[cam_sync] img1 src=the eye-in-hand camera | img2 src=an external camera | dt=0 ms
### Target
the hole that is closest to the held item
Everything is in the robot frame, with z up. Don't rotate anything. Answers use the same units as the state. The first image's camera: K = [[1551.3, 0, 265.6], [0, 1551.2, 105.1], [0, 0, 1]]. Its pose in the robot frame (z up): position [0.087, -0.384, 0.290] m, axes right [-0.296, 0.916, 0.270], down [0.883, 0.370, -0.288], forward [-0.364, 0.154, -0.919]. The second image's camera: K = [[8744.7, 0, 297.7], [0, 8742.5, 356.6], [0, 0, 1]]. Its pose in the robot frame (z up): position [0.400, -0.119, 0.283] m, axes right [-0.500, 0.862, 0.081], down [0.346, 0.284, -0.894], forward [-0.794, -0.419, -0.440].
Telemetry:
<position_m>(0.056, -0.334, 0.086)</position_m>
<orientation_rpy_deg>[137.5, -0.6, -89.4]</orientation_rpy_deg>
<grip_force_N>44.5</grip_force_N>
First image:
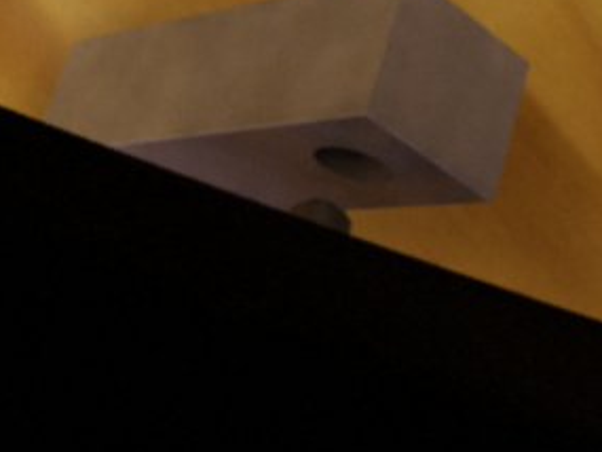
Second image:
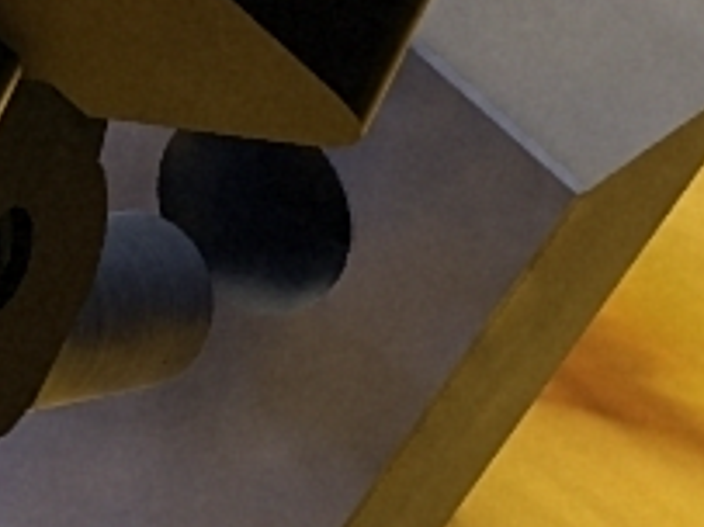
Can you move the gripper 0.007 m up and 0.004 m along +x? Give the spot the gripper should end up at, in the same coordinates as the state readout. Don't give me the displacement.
(0.060, -0.334, 0.093)
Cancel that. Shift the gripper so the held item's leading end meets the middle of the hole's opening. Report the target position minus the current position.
(-0.008, 0.002, 0.003)
